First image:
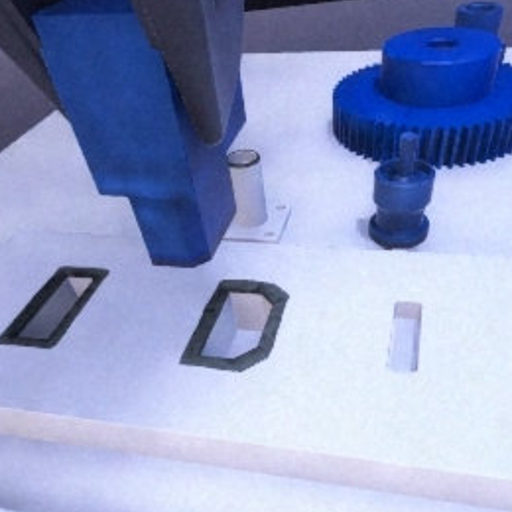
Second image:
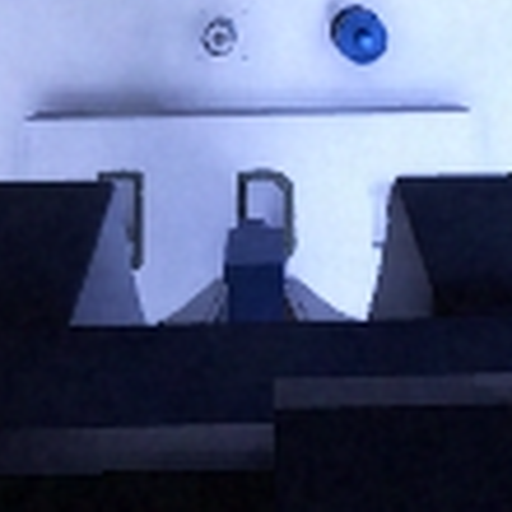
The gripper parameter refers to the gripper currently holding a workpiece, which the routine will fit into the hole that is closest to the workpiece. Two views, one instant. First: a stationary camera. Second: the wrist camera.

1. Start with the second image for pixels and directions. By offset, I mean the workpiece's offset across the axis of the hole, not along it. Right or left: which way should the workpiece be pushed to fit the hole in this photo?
It should be pushed to the right.
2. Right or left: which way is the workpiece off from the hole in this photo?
It's off to the left.
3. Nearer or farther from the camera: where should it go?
nearer
